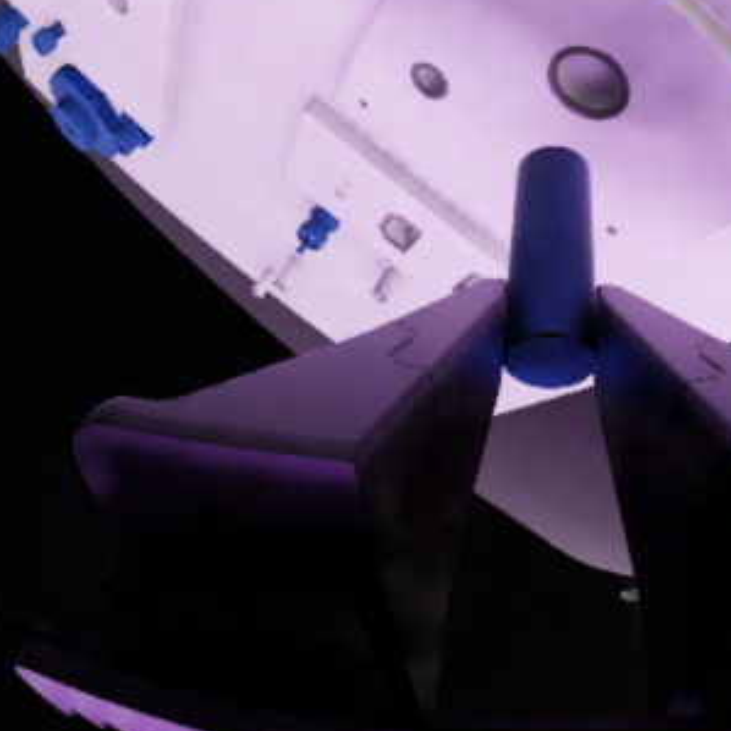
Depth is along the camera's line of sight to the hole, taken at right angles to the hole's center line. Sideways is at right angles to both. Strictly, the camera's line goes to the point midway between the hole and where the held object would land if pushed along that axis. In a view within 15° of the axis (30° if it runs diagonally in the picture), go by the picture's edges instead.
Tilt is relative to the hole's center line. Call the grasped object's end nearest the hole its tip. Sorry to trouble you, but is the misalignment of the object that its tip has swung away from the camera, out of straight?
Yes

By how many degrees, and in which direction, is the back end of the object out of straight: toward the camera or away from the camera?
15.3°, toward the camera

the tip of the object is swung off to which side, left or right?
left

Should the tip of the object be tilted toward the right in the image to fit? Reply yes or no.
yes

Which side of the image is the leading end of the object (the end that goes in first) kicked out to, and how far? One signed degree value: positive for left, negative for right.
17.9°

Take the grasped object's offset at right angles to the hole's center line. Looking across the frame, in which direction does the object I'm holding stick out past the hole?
To the right.

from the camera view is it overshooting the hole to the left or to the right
to the right
